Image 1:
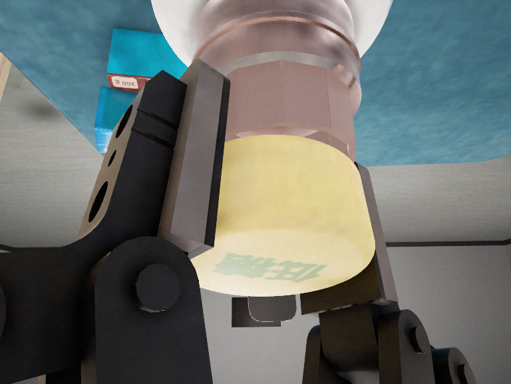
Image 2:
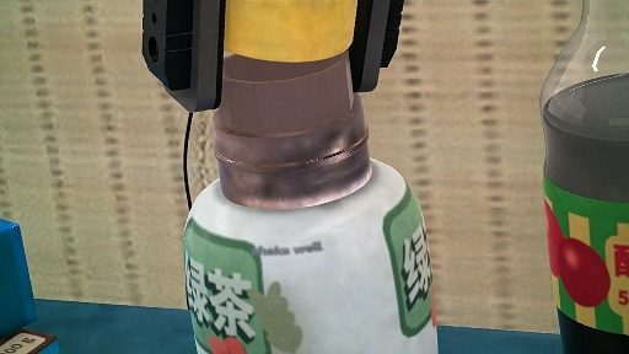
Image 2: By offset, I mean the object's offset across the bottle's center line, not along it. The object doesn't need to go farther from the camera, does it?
No, it doesn't.
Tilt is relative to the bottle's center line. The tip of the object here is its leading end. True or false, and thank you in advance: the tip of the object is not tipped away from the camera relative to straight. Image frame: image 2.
False
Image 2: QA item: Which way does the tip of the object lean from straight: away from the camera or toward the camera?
The tip leans 6.6° away from the camera.
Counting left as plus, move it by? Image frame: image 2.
-0.8 mm
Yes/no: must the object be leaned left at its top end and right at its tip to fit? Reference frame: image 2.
yes
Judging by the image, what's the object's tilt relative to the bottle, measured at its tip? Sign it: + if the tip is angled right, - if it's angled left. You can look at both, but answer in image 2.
-12.9°
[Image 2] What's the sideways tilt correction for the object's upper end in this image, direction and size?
Left, 12.9°
